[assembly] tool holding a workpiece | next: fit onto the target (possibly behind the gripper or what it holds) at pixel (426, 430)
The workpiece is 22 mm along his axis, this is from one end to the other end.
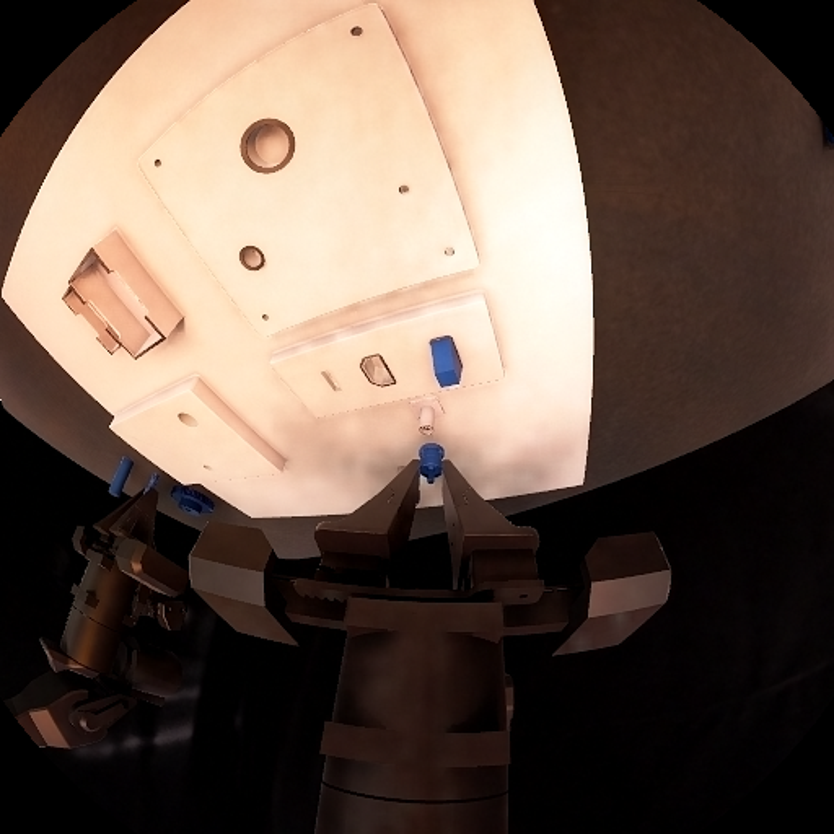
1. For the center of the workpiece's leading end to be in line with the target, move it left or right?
left
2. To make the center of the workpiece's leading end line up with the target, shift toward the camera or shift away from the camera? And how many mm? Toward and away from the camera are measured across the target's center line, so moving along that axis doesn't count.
toward, 4 mm
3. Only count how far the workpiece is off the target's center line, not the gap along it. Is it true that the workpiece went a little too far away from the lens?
Yes
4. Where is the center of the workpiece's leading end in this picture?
(431, 451)
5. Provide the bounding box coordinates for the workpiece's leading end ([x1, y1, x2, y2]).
[419, 442, 444, 459]
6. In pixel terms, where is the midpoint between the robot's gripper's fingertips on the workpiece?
(432, 464)
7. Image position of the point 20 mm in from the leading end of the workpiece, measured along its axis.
(430, 479)
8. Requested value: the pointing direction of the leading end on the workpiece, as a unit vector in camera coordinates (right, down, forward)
[0.06, -0.69, 0.72]
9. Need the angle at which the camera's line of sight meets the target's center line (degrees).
53.8 deg
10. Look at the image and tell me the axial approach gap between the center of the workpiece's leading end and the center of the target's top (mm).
11 mm
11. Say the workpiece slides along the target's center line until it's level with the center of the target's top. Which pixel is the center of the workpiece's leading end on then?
(432, 434)
